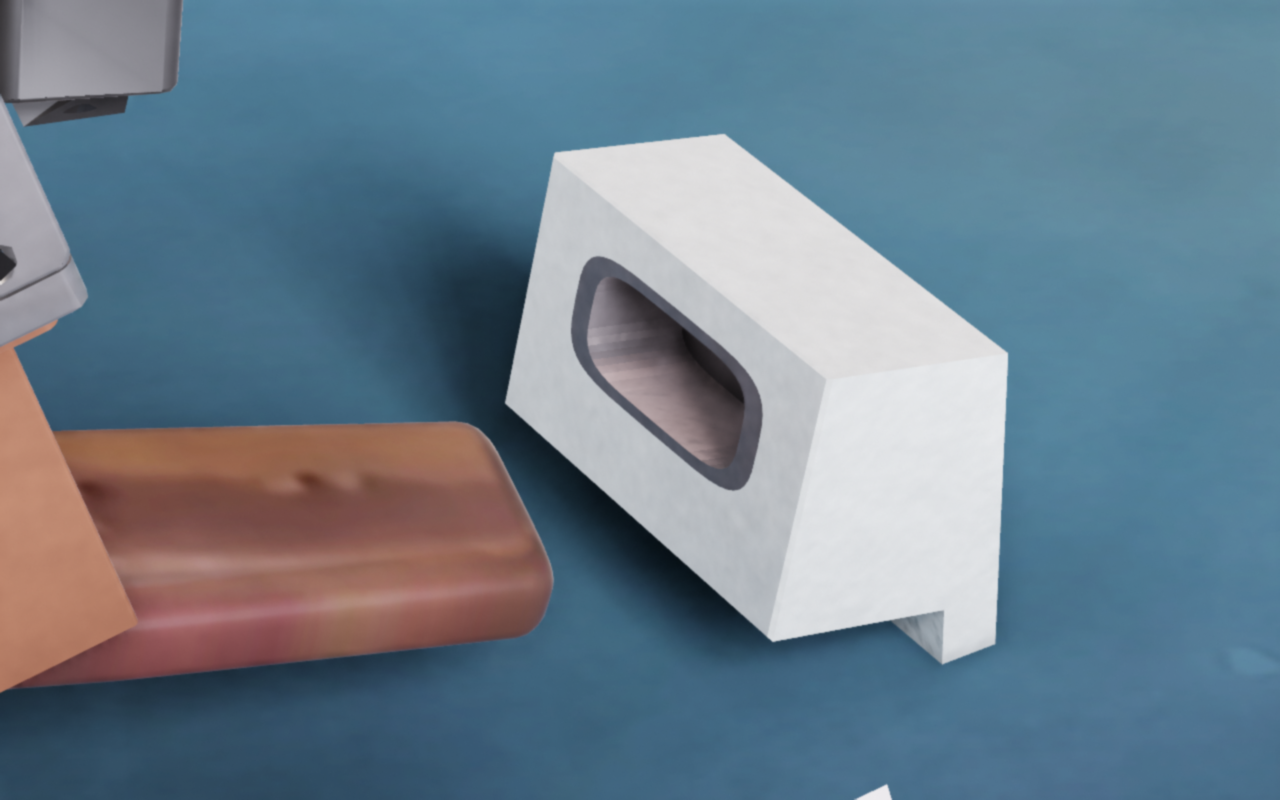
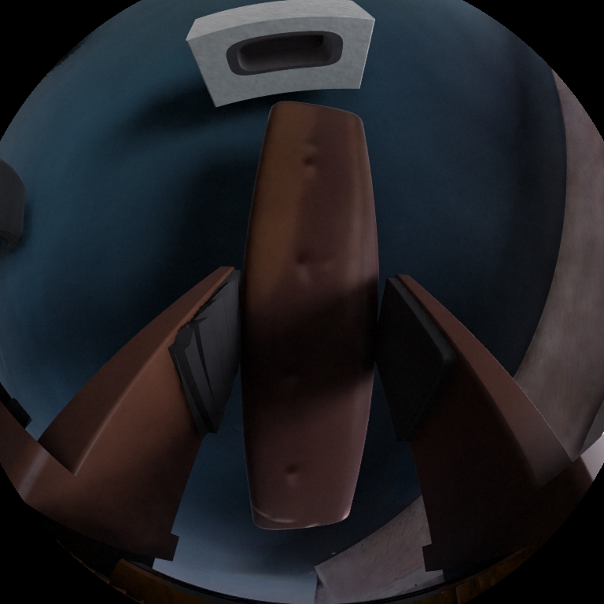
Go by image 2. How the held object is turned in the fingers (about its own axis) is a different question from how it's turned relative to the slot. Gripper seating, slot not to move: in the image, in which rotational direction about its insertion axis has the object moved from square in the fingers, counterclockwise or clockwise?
Clockwise
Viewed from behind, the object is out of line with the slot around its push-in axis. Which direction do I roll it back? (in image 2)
Counterclockwise
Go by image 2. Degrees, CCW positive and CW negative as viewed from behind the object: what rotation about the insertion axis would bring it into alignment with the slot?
11.3°
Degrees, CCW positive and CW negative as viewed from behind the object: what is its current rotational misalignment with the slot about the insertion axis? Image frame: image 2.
-11.3°
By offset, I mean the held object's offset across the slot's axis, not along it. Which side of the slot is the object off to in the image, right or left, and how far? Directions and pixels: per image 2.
Right, 4.0 mm
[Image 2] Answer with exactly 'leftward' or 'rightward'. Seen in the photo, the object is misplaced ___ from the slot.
rightward
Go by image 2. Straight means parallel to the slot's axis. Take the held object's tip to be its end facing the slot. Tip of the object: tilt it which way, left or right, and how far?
11.5° to the left
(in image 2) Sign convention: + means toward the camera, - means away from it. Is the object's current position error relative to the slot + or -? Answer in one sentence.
The error is -.
